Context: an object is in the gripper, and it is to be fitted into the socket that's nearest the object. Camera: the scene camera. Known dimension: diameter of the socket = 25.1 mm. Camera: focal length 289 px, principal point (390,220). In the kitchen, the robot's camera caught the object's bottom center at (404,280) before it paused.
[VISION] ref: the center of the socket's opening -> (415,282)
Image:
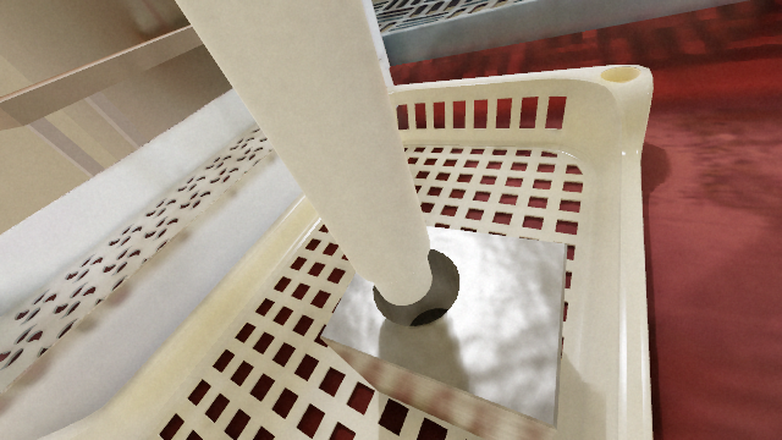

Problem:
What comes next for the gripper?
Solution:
Shift the object 2.3 mm right. Then guide it straight in.
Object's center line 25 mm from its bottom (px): (376,217)
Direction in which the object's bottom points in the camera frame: [0.28, 0.67, 0.69]
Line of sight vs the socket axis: 34 degrees
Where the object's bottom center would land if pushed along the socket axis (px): (408,288)
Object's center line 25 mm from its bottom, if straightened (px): (376,215)
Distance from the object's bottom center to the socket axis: 2.4 mm
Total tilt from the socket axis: 1 degree
